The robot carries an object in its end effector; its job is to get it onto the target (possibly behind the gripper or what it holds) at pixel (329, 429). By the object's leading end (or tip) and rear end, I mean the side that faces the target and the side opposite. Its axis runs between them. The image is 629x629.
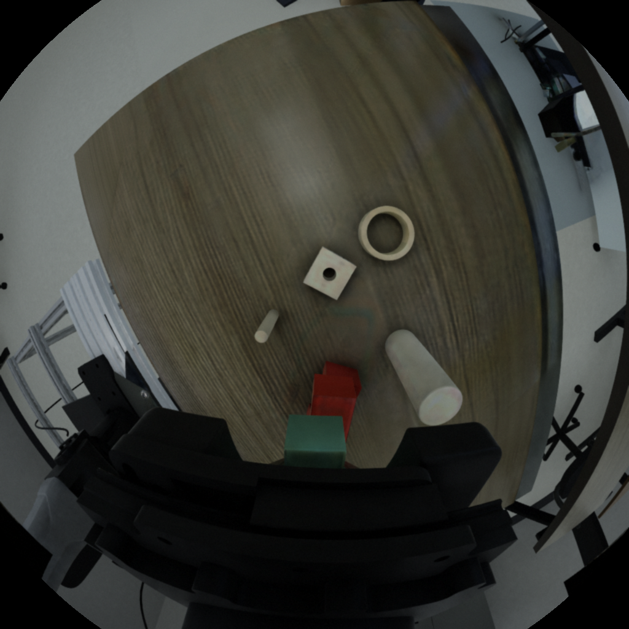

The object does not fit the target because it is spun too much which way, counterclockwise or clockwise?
counterclockwise

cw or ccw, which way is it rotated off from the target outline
ccw

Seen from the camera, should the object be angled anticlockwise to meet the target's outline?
No

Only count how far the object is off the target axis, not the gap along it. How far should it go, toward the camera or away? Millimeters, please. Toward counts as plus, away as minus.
-8 mm

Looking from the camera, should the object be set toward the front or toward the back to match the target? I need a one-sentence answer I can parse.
It should be set toward the back.

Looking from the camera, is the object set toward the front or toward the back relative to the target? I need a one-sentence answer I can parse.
It is set toward the front.

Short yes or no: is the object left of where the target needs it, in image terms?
Yes

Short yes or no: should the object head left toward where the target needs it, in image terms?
No
